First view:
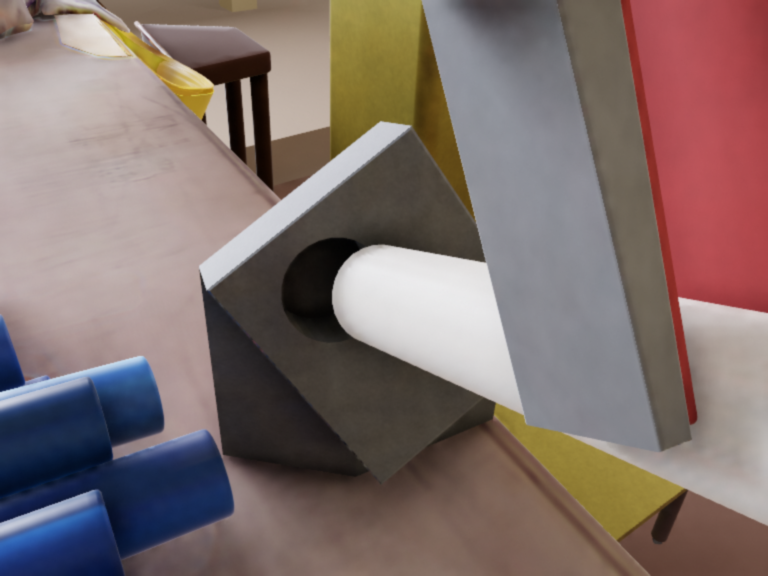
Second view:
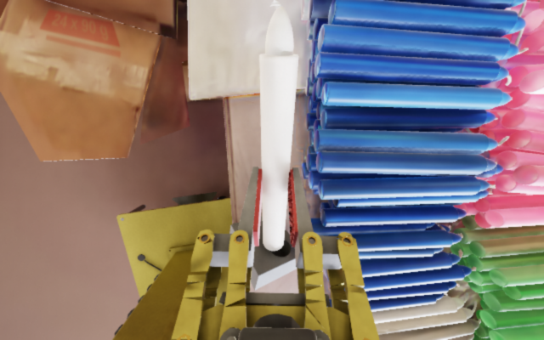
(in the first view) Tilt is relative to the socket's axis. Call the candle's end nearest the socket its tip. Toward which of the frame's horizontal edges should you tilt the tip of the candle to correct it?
Toward the top edge
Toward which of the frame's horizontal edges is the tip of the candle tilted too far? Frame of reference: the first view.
Toward the bottom edge
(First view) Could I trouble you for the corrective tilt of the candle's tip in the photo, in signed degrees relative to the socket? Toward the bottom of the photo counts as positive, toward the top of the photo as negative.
-6°
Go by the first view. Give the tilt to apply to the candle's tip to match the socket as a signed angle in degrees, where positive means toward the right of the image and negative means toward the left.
+10°
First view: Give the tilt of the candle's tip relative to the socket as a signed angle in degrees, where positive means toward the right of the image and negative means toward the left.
-10°
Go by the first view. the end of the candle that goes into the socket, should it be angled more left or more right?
right
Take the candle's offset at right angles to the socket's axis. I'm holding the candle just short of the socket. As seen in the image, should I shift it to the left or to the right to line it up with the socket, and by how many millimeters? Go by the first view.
To the left, 8 mm
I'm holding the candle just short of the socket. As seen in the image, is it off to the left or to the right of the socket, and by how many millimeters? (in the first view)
To the right, 8 mm
